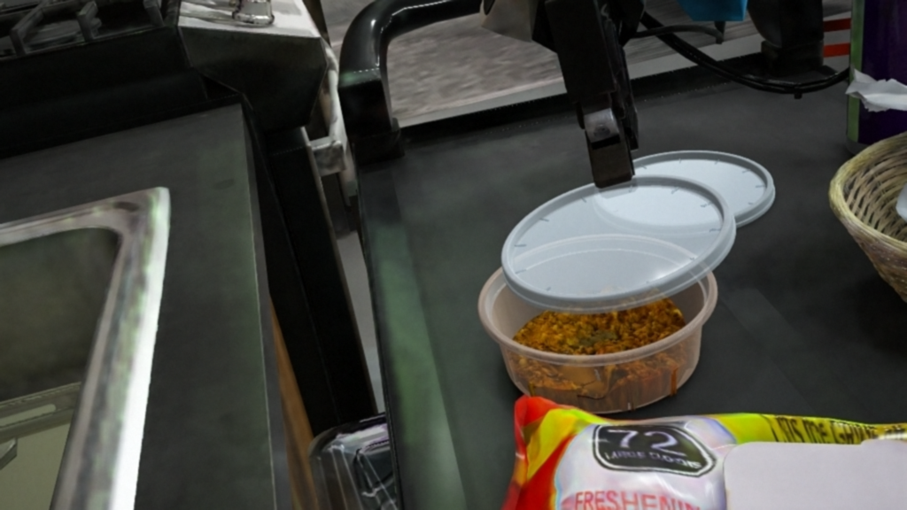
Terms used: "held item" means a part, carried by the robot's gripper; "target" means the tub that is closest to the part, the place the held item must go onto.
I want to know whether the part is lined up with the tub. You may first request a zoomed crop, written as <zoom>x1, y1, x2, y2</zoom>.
<zoom>407, 10, 907, 510</zoom>
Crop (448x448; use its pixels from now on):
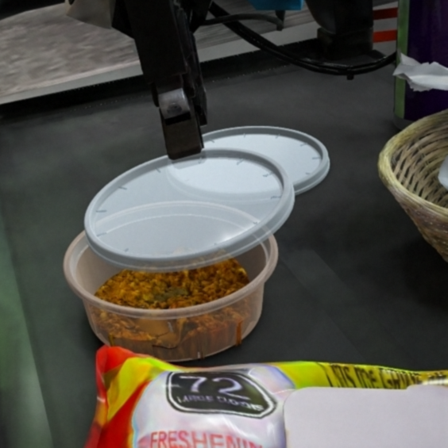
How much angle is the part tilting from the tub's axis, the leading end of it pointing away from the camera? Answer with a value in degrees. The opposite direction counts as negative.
+2
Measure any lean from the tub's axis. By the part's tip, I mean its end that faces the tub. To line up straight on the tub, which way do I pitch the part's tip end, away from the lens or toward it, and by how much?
Toward the lens, 2°
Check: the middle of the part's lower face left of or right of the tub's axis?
right
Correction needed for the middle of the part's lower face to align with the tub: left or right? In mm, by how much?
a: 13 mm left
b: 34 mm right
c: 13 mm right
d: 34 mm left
a
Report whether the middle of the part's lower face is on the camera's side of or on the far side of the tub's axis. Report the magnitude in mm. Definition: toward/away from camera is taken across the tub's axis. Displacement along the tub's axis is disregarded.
24 mm to the far side
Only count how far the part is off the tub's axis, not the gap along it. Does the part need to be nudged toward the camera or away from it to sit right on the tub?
Toward it
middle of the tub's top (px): [167, 249]
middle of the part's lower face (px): [186, 209]
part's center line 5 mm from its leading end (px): [184, 202]
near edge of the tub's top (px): [171, 311]
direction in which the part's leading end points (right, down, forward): [0.29, 0.83, 0.47]
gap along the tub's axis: 11 mm
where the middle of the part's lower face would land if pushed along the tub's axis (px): [187, 226]
